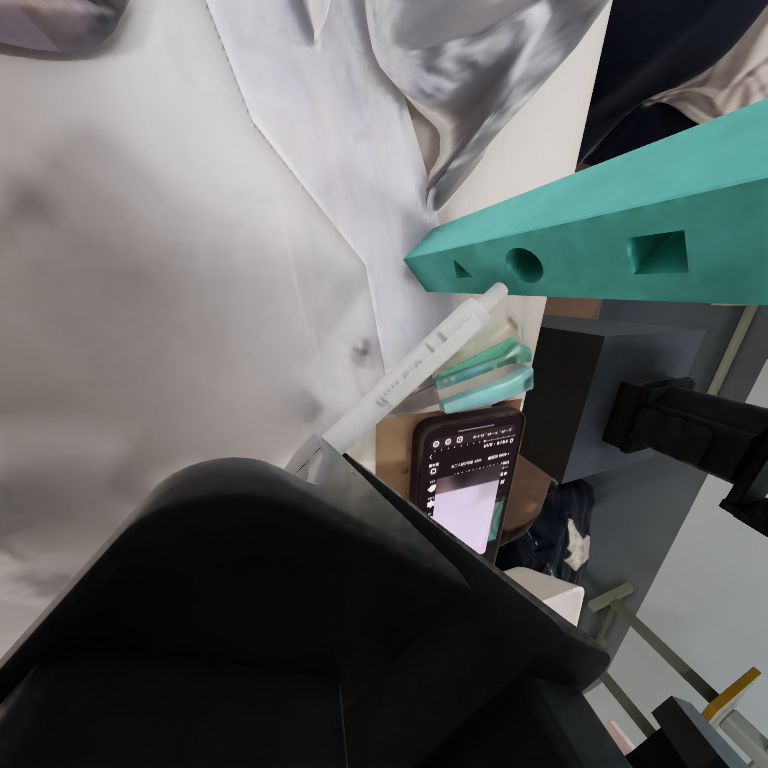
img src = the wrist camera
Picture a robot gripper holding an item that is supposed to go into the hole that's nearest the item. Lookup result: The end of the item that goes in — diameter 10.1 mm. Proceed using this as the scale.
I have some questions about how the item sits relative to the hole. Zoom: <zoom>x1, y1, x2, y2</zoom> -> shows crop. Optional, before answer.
<zoom>410, 230, 570, 390</zoom>
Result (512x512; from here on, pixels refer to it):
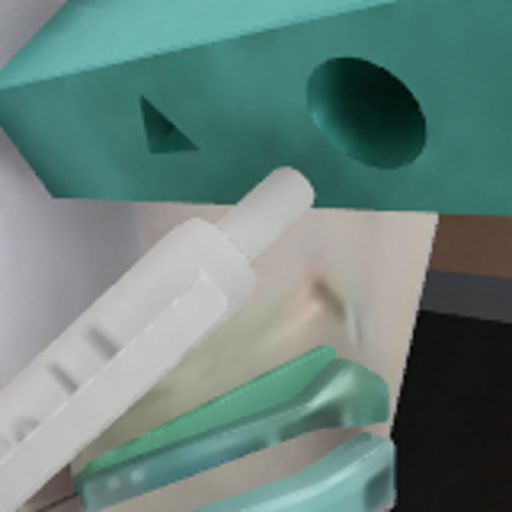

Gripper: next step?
Tilt the item's rear end 4° right and 11° to the near side, pivoting on its leading end. Move the item 8.1 mm to the near side. Then guide it straight in.

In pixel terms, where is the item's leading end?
[298, 182]

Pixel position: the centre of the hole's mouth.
[363, 115]

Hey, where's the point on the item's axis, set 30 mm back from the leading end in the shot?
[64, 397]

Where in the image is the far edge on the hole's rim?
[333, 146]

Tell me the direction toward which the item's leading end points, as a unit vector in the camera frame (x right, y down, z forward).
[0.72, -0.67, -0.20]

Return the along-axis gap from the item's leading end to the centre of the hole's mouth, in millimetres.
3.4 mm

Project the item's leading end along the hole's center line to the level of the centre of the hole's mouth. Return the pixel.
[323, 157]
